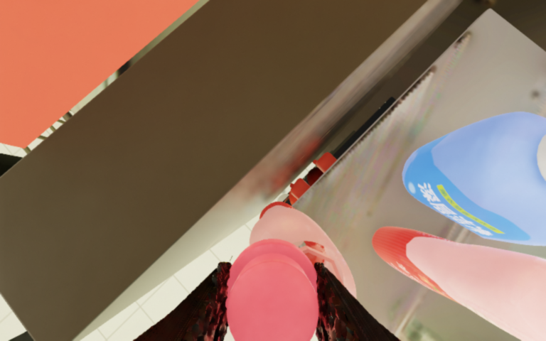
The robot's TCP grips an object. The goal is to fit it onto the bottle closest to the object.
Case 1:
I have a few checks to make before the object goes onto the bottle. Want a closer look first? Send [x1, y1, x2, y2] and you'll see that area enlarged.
[180, 121, 400, 341]
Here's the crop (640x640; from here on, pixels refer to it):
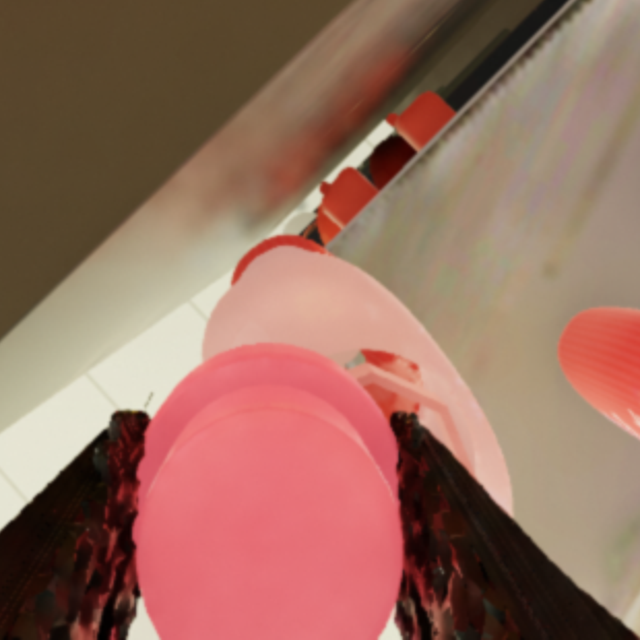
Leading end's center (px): [268, 475]
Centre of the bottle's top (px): [372, 481]
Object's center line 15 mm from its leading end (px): [269, 511]
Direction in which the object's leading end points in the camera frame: [-0.01, 0.20, 0.98]
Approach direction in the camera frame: [0.01, 0.14, 0.99]
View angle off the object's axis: 15 degrees
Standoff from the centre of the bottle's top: 2 mm
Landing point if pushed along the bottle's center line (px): [269, 469]
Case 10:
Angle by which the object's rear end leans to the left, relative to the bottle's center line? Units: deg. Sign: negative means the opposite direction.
-1
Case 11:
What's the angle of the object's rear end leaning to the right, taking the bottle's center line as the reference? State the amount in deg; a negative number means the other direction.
1
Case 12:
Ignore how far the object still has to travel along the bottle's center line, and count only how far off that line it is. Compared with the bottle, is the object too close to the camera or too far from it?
Too close
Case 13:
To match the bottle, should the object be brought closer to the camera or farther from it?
Farther
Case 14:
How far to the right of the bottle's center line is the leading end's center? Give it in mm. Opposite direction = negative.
-14
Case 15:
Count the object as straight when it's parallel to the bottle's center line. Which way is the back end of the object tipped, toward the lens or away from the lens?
Toward the lens
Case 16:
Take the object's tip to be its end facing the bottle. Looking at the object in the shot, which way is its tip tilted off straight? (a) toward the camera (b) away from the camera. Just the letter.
b
